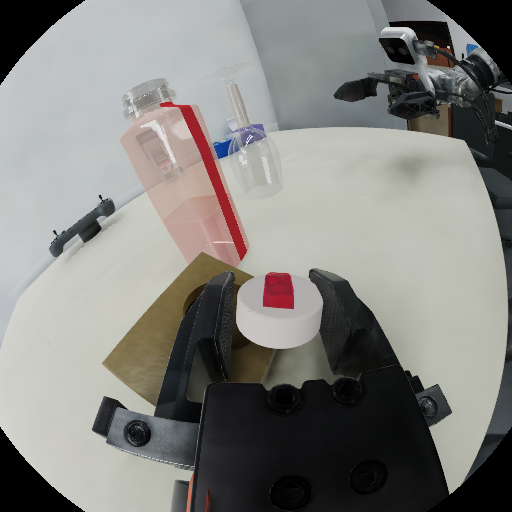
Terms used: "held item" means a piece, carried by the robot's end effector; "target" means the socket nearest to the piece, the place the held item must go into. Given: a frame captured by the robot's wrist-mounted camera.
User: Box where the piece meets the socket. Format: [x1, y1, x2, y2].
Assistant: [150, 250, 400, 500]
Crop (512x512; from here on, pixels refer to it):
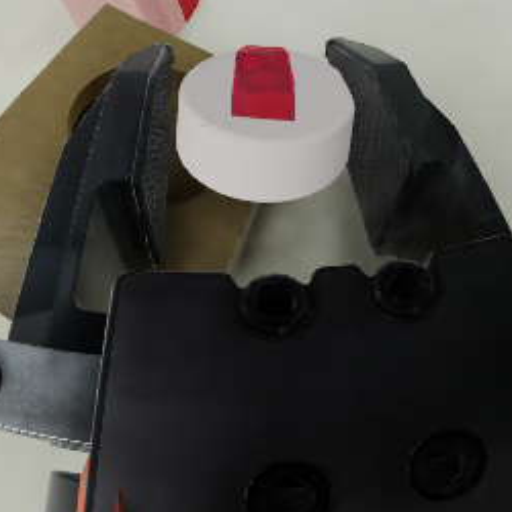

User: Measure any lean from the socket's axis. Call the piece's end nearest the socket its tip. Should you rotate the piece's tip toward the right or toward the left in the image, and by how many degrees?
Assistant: Toward the left, 17°

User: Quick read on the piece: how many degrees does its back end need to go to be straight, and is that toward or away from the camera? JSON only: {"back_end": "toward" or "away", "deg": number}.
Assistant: {"back_end": "toward", "deg": 16}
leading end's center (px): (264, 138)
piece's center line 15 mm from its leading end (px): (268, 84)
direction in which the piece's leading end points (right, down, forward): [0.00, 0.92, 0.39]
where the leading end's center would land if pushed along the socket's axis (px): (252, 158)
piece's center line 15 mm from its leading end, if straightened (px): (285, 102)
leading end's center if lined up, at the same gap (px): (155, 106)
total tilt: 23°
